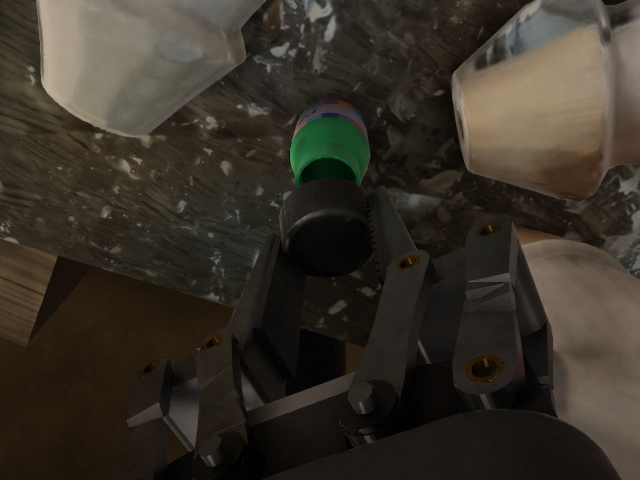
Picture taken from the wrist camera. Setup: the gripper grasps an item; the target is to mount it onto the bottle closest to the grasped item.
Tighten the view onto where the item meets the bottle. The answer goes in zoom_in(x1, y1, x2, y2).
zoom_in(250, 100, 440, 290)
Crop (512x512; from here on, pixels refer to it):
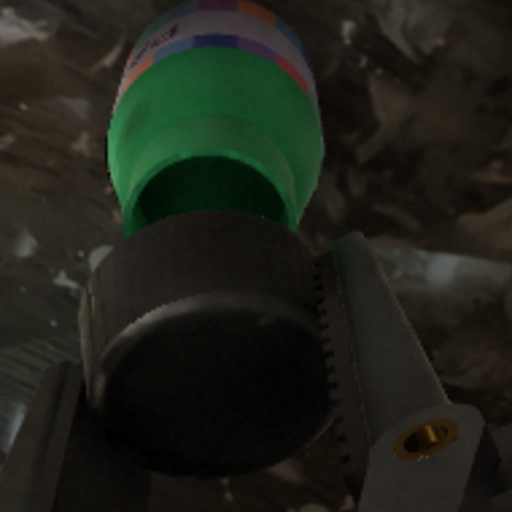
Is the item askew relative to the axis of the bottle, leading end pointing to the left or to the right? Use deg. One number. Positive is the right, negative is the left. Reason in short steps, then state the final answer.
Leading end at (205, 309)
10 mm back along its center line: (214, 358)
If it were straight, that would be at (203, 341)
The difference has a component of 12.0 px to the right
At about 7.4 px/mm, that's 12.0 / 7.4 = 1.6 mm
Its back end leans asin(1.6 / 10) = 9° that way, so its leading end points to the left
=> -9
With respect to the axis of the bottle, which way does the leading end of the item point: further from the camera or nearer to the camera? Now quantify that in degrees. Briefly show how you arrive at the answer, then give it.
Leading end at (205, 309)
10 mm back along its center line: (214, 358)
If it were straight, that would be at (203, 341)
The difference has a component of 17.8 px further from the camera
At about 6.6 px/mm, that's 17.8 / 6.6 = 2.7 mm
Its back end leans asin(2.7 / 10) = 16° that way, so its leading end points nearer to the camera
=> Nearer, 16°
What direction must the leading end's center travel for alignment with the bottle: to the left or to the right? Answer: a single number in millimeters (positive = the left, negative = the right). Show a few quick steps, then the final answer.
Leading end at (205, 309), bottle at (209, 231)
Gap along the axis ≈ 29.7 mm
Pushed straight on, it lands at (210, 231)
Its miss has a component of 0.5 px to the right
Scale that way ≈ 6.25 px/mm
Offset = 0.5 / 6.25 = 0.1 mm
=> 0.1
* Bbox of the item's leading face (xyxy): [78, 208, 329, 399]
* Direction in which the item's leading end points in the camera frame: [-0.11, -0.69, 0.71]
